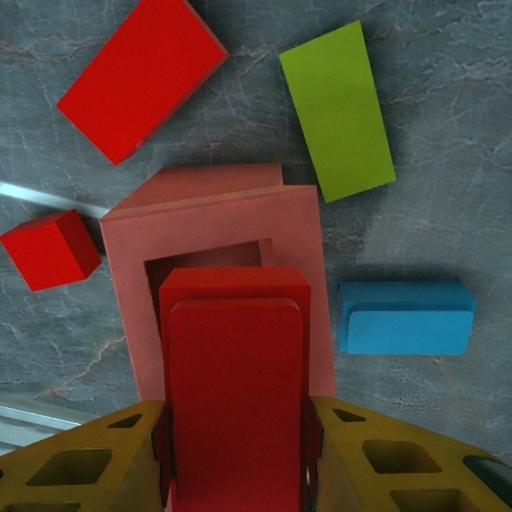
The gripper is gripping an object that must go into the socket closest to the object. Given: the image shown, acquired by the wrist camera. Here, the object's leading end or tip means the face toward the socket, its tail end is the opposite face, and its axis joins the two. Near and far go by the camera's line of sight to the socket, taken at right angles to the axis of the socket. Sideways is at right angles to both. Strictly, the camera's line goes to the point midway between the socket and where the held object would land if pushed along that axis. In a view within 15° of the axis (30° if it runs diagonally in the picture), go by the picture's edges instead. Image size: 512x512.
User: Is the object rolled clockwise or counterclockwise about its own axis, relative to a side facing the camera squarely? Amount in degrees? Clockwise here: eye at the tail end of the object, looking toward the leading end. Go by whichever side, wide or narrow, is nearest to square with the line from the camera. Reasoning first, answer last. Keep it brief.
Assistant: Across its leading end, its midline runs from (179, 383) to (296, 379)
Square to the camera, that would run from (179, 382) to (296, 380)
So it's rolled about 1° counterclockwise
Answer: counterclockwise, 1 degree
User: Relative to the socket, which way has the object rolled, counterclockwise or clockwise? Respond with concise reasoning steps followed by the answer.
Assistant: Across its leading end, its midline runs from (179, 383) to (296, 379)
Matched to the socket, that would run from (180, 390) to (295, 372)
So it's rolled about 7° clockwise
Answer: clockwise
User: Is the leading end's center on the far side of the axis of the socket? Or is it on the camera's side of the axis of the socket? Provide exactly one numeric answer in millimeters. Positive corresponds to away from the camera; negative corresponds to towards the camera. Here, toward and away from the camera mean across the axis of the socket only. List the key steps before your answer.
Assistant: Leading end at (238, 381), socket at (228, 359)
Gap along the axis ≈ 12.7 mm
Pushed straight in, it lands at (228, 361)
Its miss has a component of 1.2 px away from the camera
Scale that way ≈ 2.97 px/mm
Offset = 1.2 / 2.97 = 0.4 mm
Answer: 0.4
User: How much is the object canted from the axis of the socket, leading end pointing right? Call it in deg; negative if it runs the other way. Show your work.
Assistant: Leading end at (238, 381)
20 mm back along its center line: (238, 428)
If it were straight, that would be at (259, 425)
The difference has a component of 20.8 px left
At about 4.65 px/mm, that's 20.8 / 4.65 = 4.5 mm
Its tail end leans asin(4.5 / 20) = 13° that way, so its leading end points right
Answer: 13
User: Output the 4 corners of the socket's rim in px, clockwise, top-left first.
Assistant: (142, 261), (271, 237), (297, 439), (187, 476)
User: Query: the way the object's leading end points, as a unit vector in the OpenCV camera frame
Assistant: [-0.04, -0.19, 0.98]
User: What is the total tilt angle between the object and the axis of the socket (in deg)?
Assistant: 14 degrees
